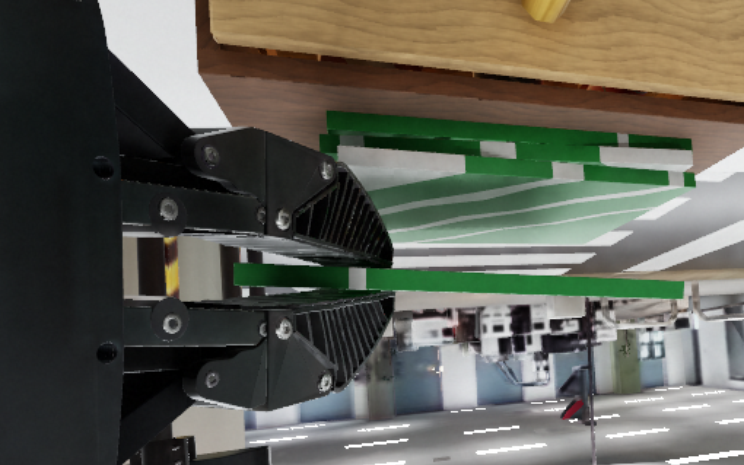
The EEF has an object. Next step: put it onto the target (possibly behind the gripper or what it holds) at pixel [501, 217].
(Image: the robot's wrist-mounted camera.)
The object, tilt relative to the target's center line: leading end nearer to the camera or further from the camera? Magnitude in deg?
nearer, 7°
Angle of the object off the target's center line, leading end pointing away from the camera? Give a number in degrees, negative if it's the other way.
-7
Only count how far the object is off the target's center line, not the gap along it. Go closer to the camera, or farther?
Farther.
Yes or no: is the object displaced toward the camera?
Yes
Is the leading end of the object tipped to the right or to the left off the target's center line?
right
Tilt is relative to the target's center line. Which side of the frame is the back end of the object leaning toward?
Left
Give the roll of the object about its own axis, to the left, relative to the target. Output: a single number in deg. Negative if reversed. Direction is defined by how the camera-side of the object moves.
8
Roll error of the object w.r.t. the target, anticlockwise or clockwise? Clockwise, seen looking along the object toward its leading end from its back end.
anticlockwise
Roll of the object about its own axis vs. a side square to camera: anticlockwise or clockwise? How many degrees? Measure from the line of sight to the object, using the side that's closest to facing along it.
clockwise, 5°
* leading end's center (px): (469, 275)
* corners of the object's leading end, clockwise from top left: (233, 262), (684, 281), (585, 282), (314, 271)
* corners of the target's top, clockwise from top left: (337, 164), (697, 187), (584, 244), (341, 242)
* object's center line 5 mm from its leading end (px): (469, 286)
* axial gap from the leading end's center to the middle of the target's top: 32 mm
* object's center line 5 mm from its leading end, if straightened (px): (470, 286)
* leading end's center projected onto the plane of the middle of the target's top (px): (464, 205)
